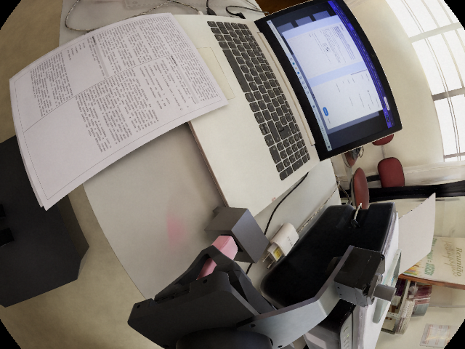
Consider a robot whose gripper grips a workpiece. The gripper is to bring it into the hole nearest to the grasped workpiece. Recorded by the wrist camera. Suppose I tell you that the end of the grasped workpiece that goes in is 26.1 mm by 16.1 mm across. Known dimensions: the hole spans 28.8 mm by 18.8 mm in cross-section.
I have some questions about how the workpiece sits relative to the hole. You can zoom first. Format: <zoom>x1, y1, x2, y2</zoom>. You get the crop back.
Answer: <zoom>170, 200, 270, 300</zoom>
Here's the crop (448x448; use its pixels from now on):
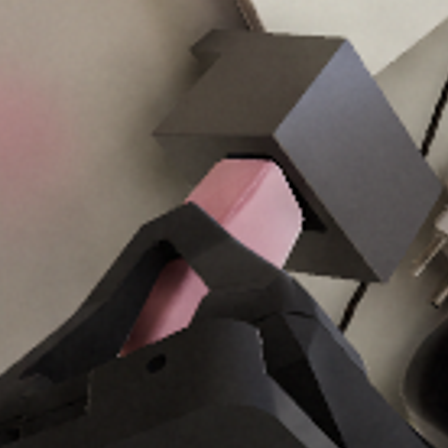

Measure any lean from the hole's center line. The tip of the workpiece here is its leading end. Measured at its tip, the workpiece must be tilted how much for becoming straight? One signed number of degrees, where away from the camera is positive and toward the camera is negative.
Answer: -7°

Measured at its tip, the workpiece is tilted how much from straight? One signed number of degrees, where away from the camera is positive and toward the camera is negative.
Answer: +7°

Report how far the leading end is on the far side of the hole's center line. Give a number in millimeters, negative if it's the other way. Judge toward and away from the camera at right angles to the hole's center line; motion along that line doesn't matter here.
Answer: -8.0

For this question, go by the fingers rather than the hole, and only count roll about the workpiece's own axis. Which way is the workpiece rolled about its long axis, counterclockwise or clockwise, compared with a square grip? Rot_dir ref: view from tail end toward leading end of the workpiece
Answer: Clockwise

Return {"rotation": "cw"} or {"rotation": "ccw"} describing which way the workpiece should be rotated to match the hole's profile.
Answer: {"rotation": "ccw"}

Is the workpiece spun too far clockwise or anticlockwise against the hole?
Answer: clockwise

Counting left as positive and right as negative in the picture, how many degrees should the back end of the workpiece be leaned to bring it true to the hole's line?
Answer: 4°

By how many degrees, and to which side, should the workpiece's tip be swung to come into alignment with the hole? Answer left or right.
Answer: 4 degrees, right

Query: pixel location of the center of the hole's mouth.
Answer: (276, 193)

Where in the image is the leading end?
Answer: (265, 184)

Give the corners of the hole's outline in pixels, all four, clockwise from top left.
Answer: (222, 153), (271, 153), (331, 233), (280, 228)

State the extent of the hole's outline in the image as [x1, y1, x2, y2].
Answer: [222, 153, 331, 233]

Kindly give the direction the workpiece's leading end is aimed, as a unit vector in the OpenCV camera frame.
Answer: [0.43, -0.47, 0.77]

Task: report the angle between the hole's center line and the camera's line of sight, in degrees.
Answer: 64

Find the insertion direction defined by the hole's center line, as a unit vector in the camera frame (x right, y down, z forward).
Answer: [0.53, -0.52, 0.67]

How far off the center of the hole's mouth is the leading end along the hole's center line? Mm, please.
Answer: 3.7 mm

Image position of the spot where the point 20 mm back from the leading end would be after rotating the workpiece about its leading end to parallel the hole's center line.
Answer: (219, 244)

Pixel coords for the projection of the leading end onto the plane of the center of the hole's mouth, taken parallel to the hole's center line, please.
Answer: (273, 174)
